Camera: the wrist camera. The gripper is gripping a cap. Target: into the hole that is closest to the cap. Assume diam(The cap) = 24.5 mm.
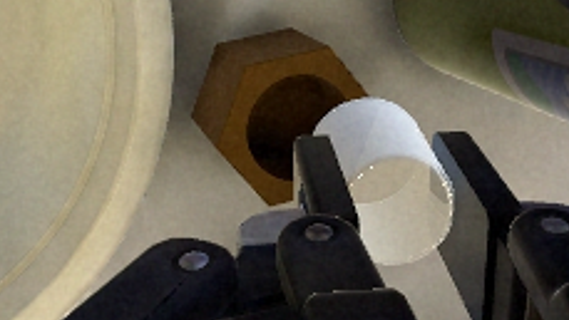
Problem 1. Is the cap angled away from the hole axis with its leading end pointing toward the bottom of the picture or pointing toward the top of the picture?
Up
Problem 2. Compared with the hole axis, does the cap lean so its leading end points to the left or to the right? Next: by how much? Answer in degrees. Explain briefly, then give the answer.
Leading end at [365, 153]
30 mm back along its center line: [395, 208]
If it were straight, that would be at [430, 200]
The difference has a component of 33.4 px to the left
At about 5.13 px/mm, that's 33.4 / 5.13 = 6.5 mm
Its rear end leans asin(6.5 / 30) = 13° that way, so its leading end points to the right
Final answer: Right, 13 deg
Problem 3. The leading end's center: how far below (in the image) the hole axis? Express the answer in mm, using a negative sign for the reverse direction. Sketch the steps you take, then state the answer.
Leading end at [365, 153], hole at [299, 128]
Gap along the axis ≈ 34.6 mm
Pushed straight in, it lands at [311, 113]
Its miss has a component of 14.1 px toward the top of the picture
Scale that way ≈ 3.86 px/mm
Offset = 14.1 / 3.86 = 3.7 mm
Final answer: -3.7
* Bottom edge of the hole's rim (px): [299, 180]
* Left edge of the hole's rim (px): [246, 132]
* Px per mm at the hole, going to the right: 3.8
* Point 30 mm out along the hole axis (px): [343, 164]
